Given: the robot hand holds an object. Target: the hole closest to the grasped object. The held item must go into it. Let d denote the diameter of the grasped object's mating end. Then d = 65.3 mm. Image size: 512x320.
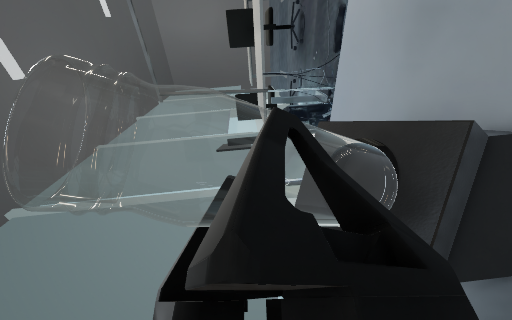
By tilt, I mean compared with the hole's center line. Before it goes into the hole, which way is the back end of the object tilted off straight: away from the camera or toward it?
The back end is tilted 2.1° away from the camera.
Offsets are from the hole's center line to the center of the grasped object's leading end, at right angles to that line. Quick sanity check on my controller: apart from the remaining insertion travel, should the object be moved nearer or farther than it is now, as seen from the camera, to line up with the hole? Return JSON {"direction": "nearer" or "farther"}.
{"direction": "farther"}
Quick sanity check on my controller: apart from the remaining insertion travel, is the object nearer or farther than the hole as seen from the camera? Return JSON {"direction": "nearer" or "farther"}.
{"direction": "nearer"}
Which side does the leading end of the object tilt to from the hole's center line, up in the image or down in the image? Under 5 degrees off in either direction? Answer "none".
none
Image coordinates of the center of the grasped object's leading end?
(354, 183)
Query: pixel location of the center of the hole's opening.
(355, 174)
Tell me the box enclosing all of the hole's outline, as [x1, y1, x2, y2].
[324, 138, 398, 213]
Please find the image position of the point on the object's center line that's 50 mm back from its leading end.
(307, 175)
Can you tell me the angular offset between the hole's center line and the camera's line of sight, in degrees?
32.8 degrees
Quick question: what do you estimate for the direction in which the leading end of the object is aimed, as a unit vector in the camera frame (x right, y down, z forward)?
[0.87, 0.17, 0.46]
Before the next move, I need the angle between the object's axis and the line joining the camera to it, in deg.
34.8 degrees
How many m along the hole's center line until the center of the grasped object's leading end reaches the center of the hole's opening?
0.0129 m
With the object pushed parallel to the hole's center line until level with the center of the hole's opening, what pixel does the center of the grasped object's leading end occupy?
(363, 185)
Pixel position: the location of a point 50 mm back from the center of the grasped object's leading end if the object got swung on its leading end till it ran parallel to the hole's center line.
(310, 172)
